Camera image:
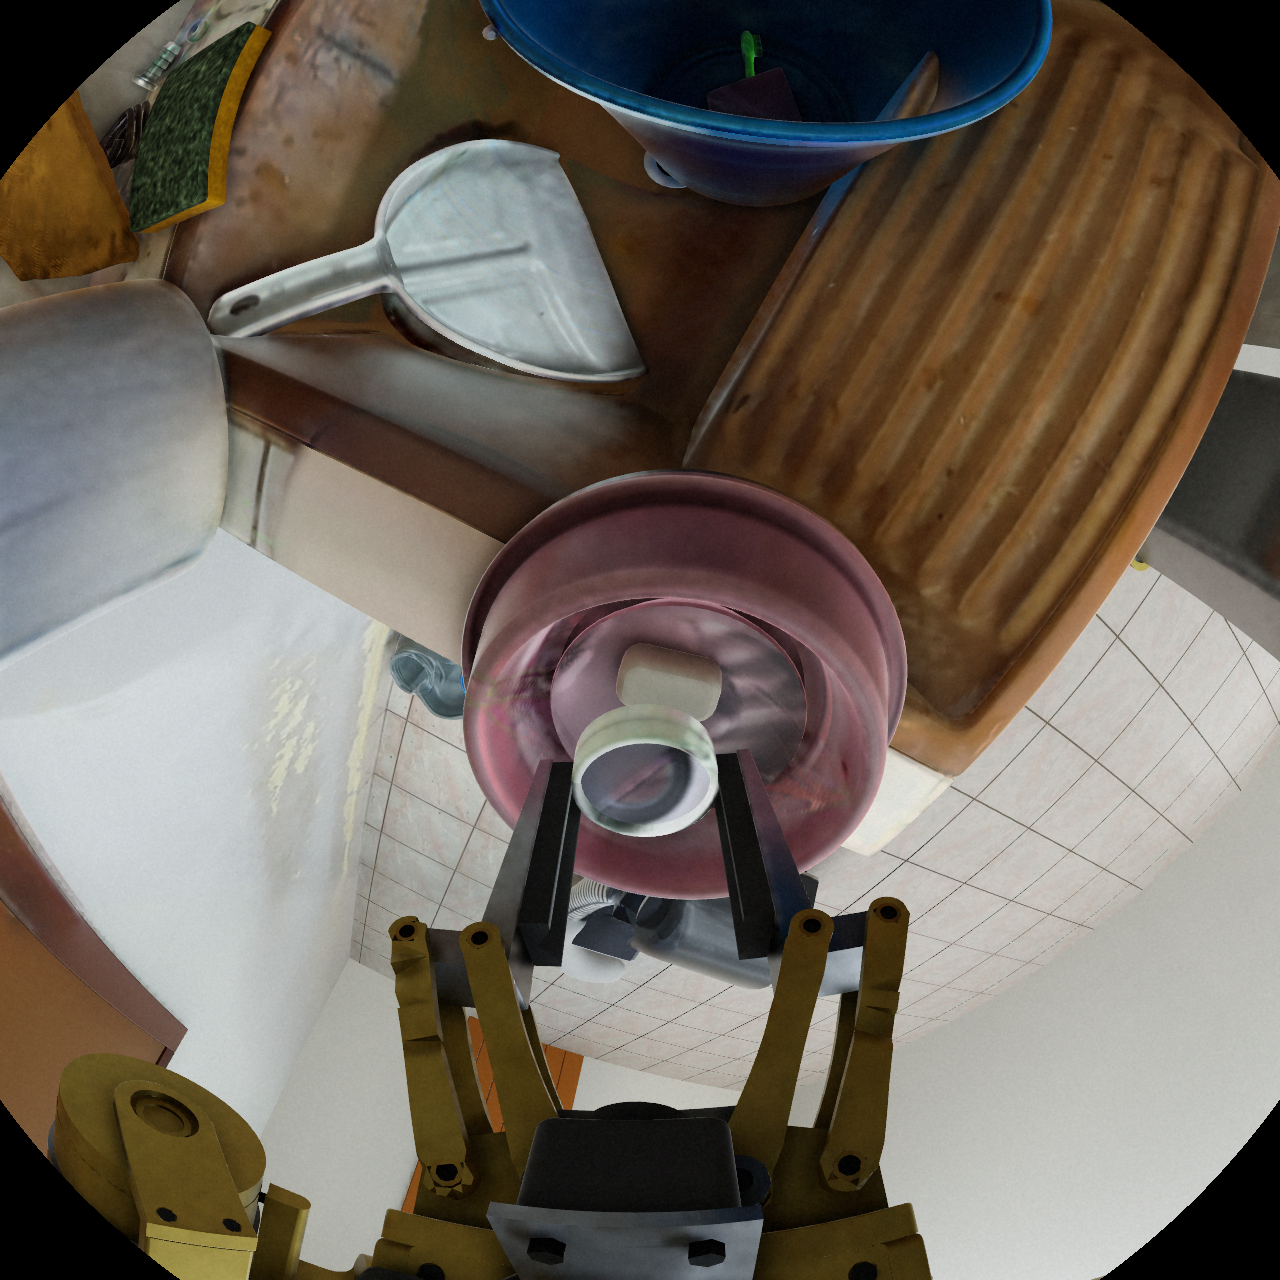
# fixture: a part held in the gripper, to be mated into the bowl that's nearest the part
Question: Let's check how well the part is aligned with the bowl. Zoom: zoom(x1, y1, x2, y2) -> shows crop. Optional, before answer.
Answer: zoom(280, 170, 1050, 940)
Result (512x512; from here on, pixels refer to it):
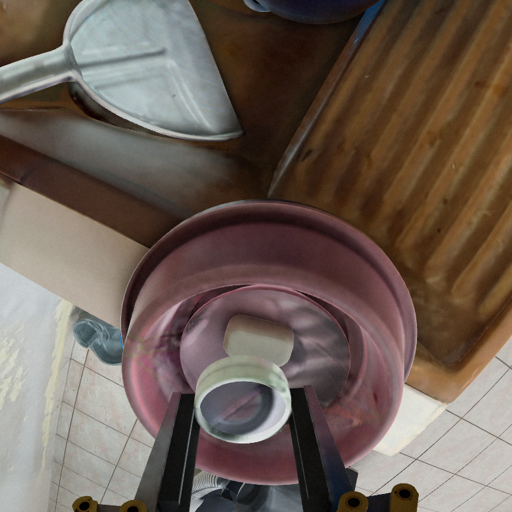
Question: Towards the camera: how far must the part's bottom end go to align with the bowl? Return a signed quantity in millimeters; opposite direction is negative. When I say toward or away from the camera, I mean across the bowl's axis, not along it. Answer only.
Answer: -18
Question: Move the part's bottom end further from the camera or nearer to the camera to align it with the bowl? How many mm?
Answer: 18 mm further
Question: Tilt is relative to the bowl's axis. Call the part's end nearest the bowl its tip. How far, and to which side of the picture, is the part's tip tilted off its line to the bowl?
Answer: 7.9° to the left
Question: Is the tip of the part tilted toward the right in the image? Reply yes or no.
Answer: no
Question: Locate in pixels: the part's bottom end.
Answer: (242, 390)
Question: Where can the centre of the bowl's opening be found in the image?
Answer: (258, 405)
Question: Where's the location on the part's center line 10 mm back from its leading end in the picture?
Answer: (243, 404)
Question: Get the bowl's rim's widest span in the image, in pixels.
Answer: 255
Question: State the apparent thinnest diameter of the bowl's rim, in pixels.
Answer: 195
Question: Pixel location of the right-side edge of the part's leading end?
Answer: (288, 393)
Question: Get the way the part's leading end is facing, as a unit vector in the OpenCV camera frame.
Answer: [0.00, -0.51, 0.86]
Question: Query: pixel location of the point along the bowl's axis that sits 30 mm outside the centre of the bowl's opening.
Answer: (253, 445)
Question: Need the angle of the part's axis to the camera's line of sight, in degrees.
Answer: 42.8
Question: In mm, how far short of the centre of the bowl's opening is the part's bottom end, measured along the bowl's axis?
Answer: 10 mm
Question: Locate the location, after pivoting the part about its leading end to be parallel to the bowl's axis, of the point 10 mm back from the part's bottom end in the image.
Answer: (240, 403)
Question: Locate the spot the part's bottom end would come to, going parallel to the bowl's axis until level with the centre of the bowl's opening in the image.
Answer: (245, 379)
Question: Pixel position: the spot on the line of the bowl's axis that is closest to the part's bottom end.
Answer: (257, 417)
